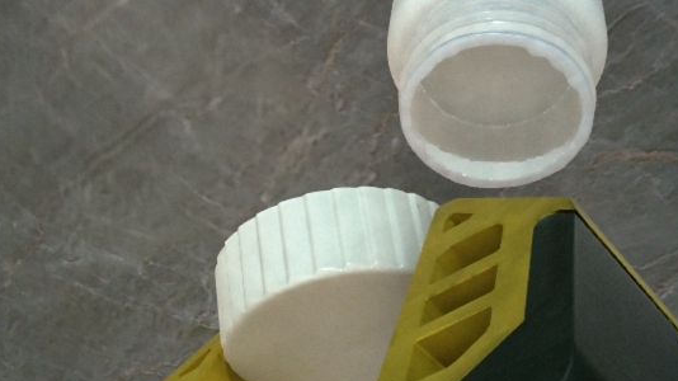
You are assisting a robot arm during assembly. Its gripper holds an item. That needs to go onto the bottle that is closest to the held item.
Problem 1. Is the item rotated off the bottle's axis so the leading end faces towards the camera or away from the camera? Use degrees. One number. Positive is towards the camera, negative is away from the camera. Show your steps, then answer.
If it were straight, the item would be seen about 46° from end-on
It's seen about 57° from end-on
Its tail end leans 57 - 46 = 11° away from the camera, so its leading end points towards the camera
=> +11

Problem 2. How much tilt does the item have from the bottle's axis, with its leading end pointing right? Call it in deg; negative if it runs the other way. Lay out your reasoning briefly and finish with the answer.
Leading end at [339, 262]
10 mm back along its center line: [347, 314]
If it were straight, that would be at [332, 306]
The difference has a component of 15.5 px right
At about 6.19 px/mm, that's 15.5 / 6.19 = 2.5 mm
Its tail end leans asin(2.5 / 10) = 14° that way, so its leading end points left
=> -14

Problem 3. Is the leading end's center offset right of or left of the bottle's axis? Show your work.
Leading end at [339, 262], bottle at [495, 116]
Gap along the axis ≈ 33.4 mm
Pushed straight on, it lands at [360, 140]
Its miss has a component of 132.3 px left
Scale that way ≈ 5.31 px/mm
Offset = 132.3 / 5.31 = 24.9 mm
=> left

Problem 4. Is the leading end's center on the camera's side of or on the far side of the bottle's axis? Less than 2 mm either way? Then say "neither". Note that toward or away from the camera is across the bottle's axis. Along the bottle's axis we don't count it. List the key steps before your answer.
Leading end at [339, 262], bottle at [495, 116]
Gap along the axis ≈ 33.4 mm
Pushed straight on, it lands at [360, 140]
Its miss has a component of 35.2 px away from the camera
Scale that way ≈ 4.2 px/mm
Offset = 35.2 / 4.2 = 8.4 mm
=> far side

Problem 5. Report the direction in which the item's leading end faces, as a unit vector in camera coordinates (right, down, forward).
[-0.12, -0.77, 0.62]
